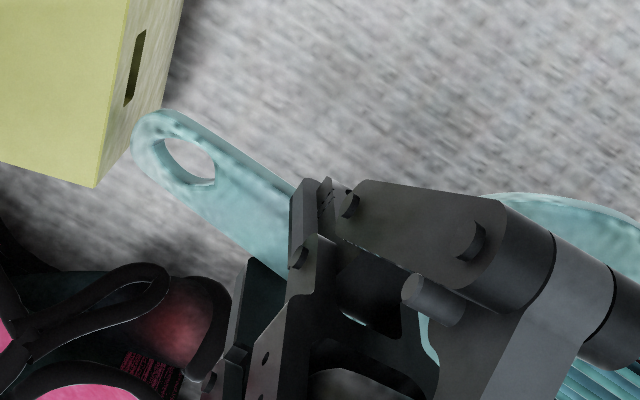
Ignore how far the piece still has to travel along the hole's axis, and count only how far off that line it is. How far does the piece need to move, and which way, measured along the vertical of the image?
14 mm toward the top
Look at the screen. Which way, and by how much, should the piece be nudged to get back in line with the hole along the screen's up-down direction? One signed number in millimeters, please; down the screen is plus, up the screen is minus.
-14 mm
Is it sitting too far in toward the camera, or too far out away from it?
Too far out away from it
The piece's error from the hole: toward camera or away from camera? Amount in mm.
Away from camera, 3 mm.
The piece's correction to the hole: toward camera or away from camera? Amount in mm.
Toward camera, 3 mm.
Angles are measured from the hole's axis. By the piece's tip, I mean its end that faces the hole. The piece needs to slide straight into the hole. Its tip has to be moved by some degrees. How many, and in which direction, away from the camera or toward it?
7 degrees, toward the camera.
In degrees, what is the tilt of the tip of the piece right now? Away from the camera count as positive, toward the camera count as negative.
+7°
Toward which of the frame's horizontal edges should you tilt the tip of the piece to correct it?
Toward the bottom edge
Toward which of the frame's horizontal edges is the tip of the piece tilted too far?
Toward the top edge
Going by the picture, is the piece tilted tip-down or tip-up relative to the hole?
tip-up
